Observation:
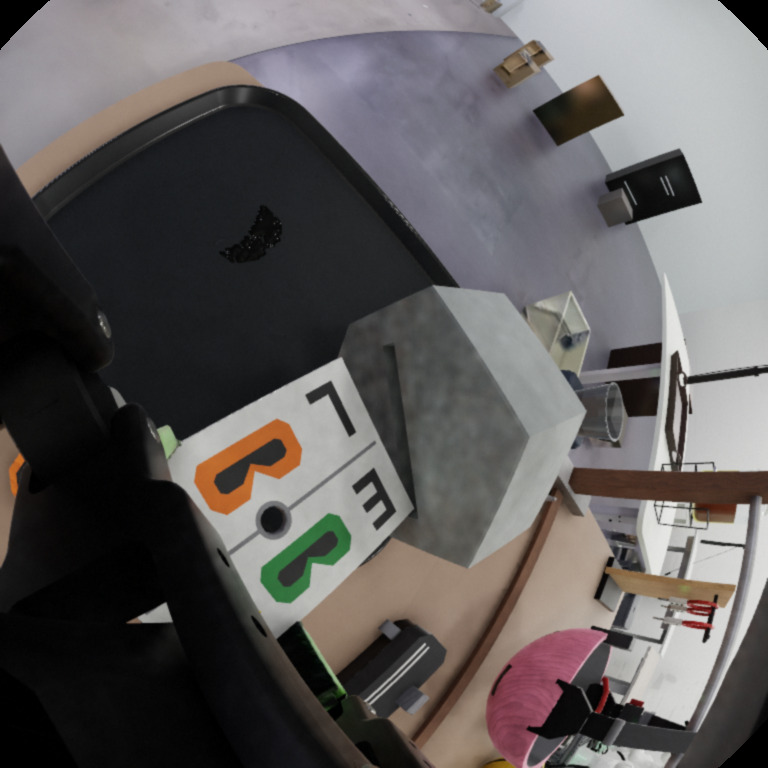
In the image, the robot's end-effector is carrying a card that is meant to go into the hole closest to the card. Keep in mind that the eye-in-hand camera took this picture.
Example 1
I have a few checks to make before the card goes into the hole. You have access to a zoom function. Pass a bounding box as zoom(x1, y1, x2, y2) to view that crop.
zoom(120, 280, 450, 610)
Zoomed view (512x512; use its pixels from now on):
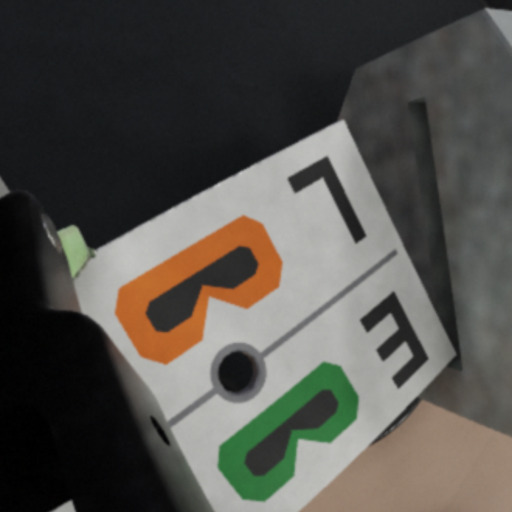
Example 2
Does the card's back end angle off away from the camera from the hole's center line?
no
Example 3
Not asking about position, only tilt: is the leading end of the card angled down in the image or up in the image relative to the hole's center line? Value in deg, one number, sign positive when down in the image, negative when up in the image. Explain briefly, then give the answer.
Leading end at (400, 245)
50 mm back along its center line: (253, 358)
If it were straight, that would be at (213, 285)
The difference has a component of 78.0 px down in the image
At about 4.57 px/mm, that's 78.0 / 4.57 = 17.1 mm
Its back end leans asin(17.1 / 50) = 20° that way, so its leading end points up in the image
So: -20
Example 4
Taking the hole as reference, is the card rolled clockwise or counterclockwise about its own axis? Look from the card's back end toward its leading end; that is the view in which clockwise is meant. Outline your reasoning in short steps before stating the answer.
Across its leading end, its midline runs from (341, 121) to (453, 353)
Matched to the hole, that would run from (346, 119) to (447, 352)
So it's rolled about 3° counterclockwise
So: counterclockwise
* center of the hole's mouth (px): (436, 238)
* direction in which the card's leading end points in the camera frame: [0.61, -0.40, 0.68]
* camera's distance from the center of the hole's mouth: 15.0 cm
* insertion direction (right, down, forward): [0.82, -0.11, 0.56]
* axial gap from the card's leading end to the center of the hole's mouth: 11.9 mm
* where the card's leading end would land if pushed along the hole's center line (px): (436, 237)
